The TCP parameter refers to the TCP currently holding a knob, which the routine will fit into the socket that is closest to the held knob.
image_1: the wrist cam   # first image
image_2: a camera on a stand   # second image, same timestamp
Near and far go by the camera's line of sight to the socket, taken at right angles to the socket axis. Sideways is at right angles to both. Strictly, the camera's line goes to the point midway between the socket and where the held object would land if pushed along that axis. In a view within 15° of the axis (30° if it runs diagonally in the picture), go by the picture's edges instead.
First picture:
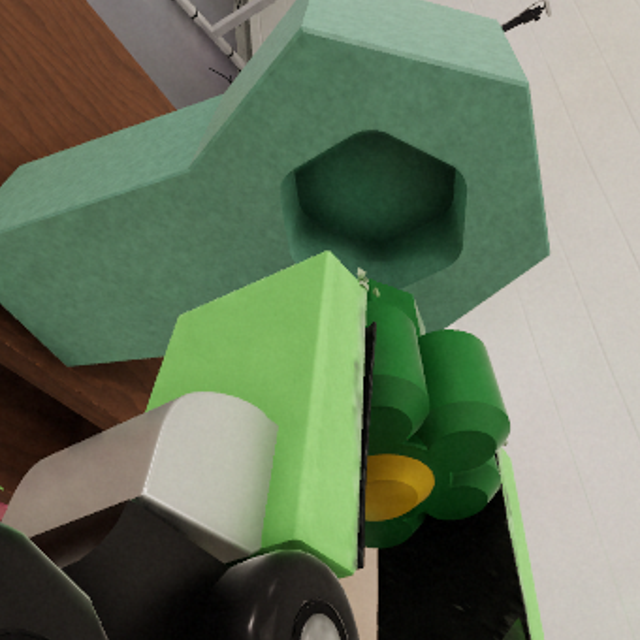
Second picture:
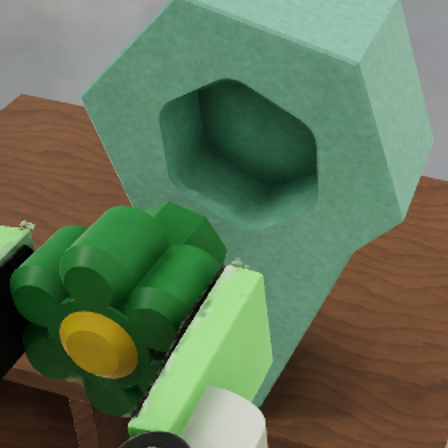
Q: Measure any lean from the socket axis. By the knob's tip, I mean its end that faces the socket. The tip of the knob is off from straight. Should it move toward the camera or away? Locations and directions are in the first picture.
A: toward
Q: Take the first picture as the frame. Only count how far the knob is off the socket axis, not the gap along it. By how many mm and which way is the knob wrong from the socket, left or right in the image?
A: 1.8 mm left
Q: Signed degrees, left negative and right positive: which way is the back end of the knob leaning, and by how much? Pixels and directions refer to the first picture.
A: +4°
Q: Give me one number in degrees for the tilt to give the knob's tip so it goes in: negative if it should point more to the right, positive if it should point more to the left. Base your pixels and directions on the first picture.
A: -4°
